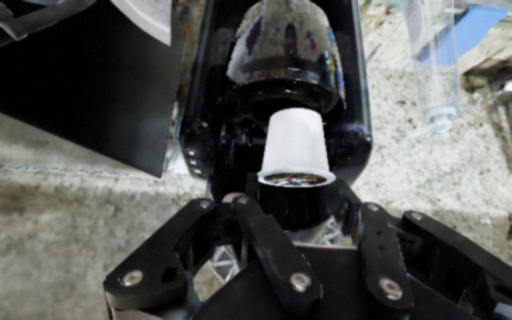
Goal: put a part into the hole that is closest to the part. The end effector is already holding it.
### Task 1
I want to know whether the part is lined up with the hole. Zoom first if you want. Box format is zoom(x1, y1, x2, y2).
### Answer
zoom(230, 40, 410, 220)
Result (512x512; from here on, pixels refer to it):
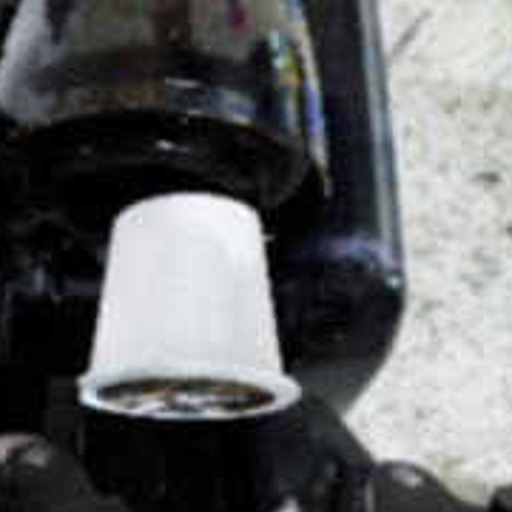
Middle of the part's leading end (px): [185, 228]
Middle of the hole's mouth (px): [141, 207]
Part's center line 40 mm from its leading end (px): [184, 385]
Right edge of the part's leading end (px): [259, 228]
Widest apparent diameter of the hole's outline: 176 px
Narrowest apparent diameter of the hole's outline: 76 px
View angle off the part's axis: 65°
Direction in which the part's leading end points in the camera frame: [0.05, -0.96, 0.27]
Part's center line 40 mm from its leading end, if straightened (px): [181, 386]
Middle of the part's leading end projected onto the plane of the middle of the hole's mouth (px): [186, 192]

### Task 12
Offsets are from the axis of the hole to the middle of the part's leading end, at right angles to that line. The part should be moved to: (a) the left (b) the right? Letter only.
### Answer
a

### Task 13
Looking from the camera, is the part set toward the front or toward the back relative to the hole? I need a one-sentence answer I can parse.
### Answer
It is set toward the front.

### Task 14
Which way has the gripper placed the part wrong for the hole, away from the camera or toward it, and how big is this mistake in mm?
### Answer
Toward the camera, 9.3 mm.
